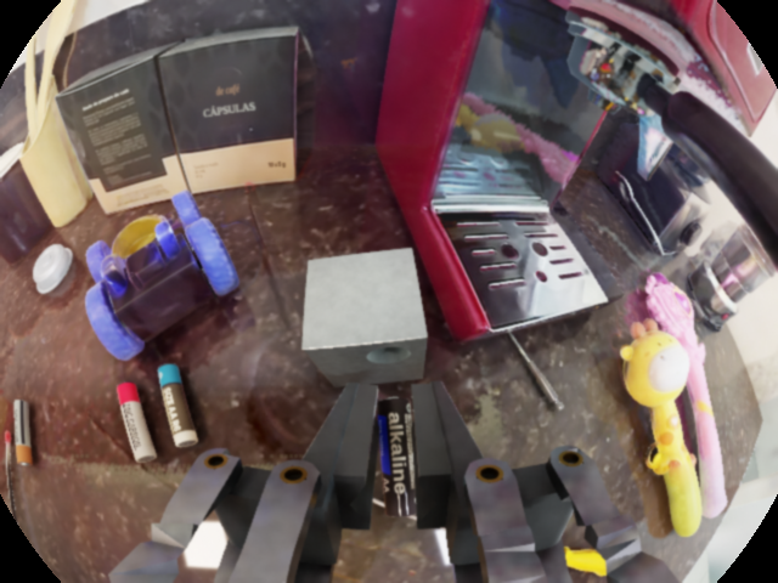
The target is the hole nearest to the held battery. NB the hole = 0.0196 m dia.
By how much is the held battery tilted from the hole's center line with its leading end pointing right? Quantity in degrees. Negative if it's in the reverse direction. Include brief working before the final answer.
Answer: Leading end at [393, 397]
50 mm back along its center line: [403, 513]
If it were straight, that would be at [404, 514]
The difference has a component of 1.7 px left
At about 2.55 px/mm, that's 1.7 / 2.55 = 0.7 mm
Its tail end leans asin(0.7 / 50) = 1° that way, so its leading end points right
So: +1
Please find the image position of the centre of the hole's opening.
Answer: [388, 355]
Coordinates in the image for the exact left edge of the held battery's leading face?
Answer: [377, 398]
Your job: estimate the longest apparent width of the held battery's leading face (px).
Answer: 32
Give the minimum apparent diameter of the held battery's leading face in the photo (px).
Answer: 5
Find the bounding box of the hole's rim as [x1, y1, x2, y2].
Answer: [366, 347, 410, 363]
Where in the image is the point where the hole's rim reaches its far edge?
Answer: [389, 363]
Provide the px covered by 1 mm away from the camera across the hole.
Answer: 0.8
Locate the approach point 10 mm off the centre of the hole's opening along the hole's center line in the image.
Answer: [390, 376]
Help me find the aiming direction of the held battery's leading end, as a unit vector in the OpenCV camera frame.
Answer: [-0.08, -0.87, 0.49]
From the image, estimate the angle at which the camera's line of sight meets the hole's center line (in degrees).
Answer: 68
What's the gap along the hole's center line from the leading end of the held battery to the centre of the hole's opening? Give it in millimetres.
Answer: 19.6 mm
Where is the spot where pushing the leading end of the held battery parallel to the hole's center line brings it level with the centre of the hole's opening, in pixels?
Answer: [388, 355]
